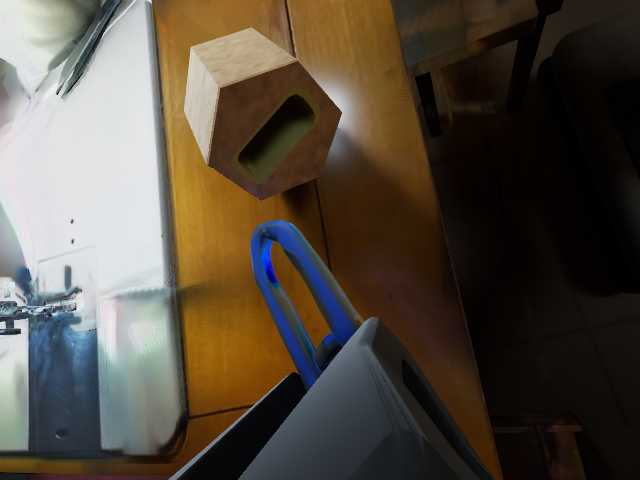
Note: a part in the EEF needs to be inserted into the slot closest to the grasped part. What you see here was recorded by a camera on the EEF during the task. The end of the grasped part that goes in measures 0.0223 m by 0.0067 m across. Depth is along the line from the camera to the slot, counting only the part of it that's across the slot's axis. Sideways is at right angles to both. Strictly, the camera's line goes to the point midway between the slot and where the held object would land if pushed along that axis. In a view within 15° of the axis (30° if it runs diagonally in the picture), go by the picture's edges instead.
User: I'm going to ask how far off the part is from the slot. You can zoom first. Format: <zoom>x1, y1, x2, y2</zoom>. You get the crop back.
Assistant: <zoom>110, 0, 490, 380</zoom>
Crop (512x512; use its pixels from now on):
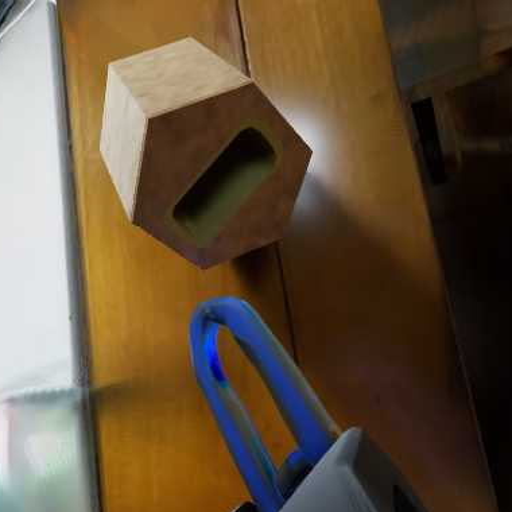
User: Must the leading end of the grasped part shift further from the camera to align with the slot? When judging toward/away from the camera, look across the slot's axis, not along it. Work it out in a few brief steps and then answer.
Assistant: Leading end at (205, 306), slot at (225, 186)
Gap along the axis ≈ 10.1 mm
Pushed straight in, it lands at (193, 283)
Its miss has a component of 65.8 px further from the camera
Scale that way ≈ 3.54 px/mm
Offset = 65.8 / 3.54 = 18.6 mm
=> No
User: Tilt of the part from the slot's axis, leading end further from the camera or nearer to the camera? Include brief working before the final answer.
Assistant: If it were straight, the part would be seen about 40° from end-on
It's seen about 59° from end-on
Its back end leans 59 - 40 = 19° further from the camera, so its leading end points nearer to the camera
=> Nearer
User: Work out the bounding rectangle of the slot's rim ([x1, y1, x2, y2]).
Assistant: [173, 127, 274, 239]
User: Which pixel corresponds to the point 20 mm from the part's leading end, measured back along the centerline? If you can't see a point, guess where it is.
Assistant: (243, 373)
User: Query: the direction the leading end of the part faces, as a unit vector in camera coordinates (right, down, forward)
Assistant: [-0.49, -0.76, 0.43]
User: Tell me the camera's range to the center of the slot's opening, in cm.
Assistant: 11.7 cm
